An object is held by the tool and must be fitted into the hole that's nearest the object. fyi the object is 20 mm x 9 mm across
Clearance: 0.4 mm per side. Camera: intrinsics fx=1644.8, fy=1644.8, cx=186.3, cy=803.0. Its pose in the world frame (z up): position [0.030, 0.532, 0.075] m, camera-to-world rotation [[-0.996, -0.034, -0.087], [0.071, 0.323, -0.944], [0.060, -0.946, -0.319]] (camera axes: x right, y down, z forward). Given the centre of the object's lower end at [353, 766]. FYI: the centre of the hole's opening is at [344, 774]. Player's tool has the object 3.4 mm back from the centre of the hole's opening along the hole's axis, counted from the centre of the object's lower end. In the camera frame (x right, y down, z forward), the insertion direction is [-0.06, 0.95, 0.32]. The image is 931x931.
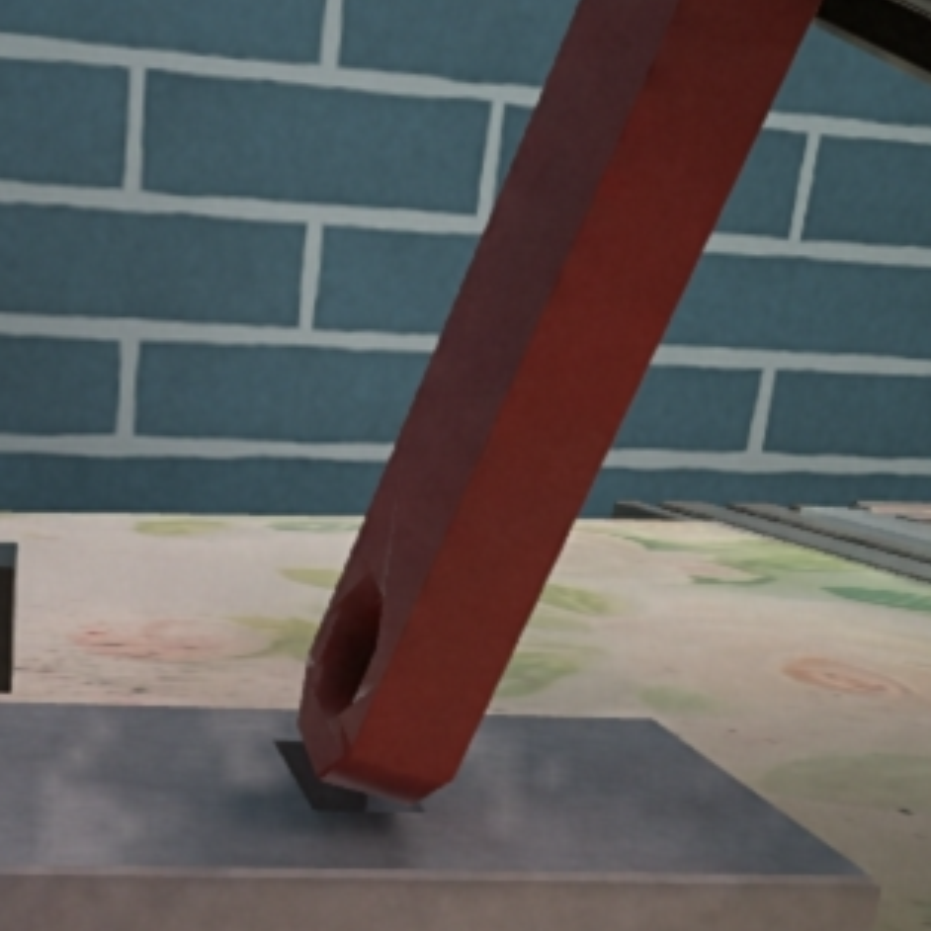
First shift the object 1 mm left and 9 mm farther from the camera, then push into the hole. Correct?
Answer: Not yet. Swing the object's tail end 17 deg left and 5 deg farther from the camera, pivoting on its bottom. Then make that move, and guide it straight in.
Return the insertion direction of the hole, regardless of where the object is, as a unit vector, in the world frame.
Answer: [0.00, 0.00, -1.00]
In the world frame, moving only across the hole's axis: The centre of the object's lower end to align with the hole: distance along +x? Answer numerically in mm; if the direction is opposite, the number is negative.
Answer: -1
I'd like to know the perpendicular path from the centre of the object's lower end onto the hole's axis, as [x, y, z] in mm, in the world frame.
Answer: [-0.9, -8.5, 0.0]
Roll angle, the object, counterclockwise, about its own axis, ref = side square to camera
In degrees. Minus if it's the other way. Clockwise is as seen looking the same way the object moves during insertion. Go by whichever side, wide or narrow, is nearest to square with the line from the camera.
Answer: +21
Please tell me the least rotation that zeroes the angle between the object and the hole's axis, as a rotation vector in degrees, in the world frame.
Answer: [8, 16, 0]
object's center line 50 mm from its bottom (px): [613, 176]
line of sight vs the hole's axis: 73 deg
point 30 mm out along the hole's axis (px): [376, 437]
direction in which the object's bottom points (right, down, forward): [-0.34, 0.85, 0.41]
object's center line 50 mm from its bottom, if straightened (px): [414, 134]
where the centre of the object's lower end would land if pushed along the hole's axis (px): [349, 803]
